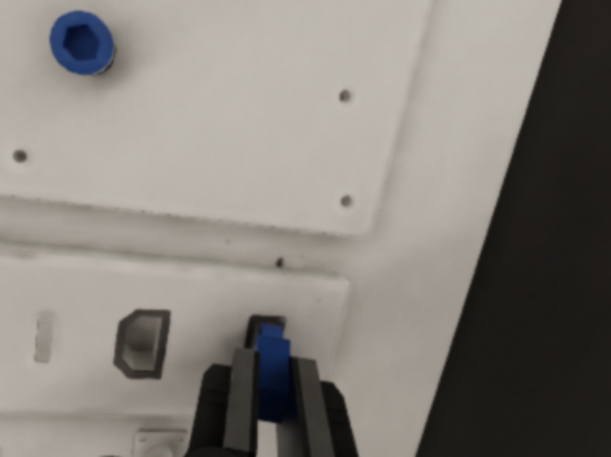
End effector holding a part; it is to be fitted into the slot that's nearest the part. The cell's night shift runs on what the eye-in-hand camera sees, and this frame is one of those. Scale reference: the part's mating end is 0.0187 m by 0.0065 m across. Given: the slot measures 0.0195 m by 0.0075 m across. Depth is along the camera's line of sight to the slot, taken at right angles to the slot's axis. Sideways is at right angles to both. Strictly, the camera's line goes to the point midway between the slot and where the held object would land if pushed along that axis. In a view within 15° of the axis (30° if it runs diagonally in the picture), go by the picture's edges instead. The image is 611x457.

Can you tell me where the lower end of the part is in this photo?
(266, 351)
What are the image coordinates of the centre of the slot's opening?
(261, 350)
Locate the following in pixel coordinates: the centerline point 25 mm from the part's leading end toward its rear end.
(268, 402)
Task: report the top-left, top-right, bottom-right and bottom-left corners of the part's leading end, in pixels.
(261, 322), (282, 325), (270, 378), (250, 375)
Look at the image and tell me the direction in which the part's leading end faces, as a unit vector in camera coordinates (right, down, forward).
[0.02, -0.30, 0.96]
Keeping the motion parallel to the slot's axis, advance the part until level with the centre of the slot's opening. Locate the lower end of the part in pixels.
(262, 344)
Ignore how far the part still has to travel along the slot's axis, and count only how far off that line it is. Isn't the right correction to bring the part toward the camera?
No
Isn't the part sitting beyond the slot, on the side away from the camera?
No
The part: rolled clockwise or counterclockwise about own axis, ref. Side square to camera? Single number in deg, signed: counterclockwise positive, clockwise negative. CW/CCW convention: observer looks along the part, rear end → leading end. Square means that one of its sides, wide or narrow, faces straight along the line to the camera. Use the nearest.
-13
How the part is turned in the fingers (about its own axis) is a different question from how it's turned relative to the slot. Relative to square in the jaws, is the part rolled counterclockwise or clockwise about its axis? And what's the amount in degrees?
0°
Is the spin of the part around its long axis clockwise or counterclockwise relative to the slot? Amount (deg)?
Counterclockwise, 1°
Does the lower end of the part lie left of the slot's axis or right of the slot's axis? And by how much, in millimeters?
Right, 1 mm
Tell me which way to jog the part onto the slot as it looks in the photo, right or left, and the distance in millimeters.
Left, 1 millimeter
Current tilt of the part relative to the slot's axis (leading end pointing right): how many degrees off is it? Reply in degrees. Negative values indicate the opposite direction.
12
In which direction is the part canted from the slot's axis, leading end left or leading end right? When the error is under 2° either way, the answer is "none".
Right
